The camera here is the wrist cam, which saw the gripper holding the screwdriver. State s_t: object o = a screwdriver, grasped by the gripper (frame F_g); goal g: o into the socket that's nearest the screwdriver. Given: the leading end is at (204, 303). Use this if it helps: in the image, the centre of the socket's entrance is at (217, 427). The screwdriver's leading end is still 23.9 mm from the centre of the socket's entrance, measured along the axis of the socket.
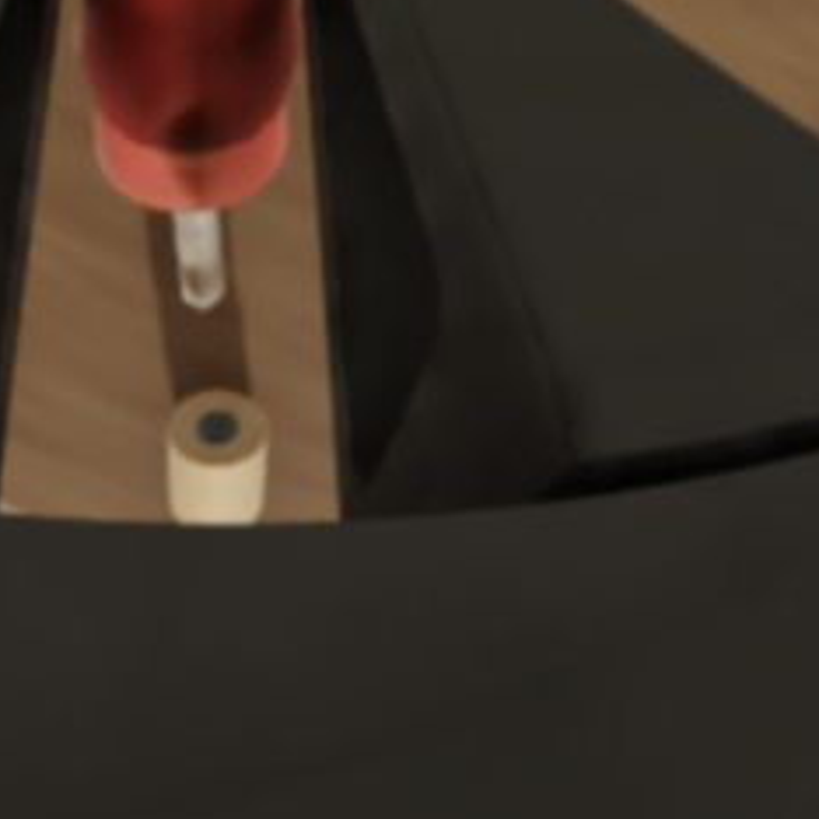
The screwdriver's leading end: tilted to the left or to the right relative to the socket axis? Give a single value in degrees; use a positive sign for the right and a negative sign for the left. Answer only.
0.6
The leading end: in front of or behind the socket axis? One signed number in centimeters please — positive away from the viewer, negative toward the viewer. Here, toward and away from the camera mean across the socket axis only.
0.54
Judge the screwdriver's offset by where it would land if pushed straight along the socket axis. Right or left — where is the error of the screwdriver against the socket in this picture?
Left
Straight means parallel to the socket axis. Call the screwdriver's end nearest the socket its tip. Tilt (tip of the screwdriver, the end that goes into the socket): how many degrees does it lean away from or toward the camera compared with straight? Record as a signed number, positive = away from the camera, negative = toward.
4.0°
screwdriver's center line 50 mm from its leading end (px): (197, 50)
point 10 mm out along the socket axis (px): (218, 393)
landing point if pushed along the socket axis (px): (204, 394)
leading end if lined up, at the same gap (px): (218, 339)
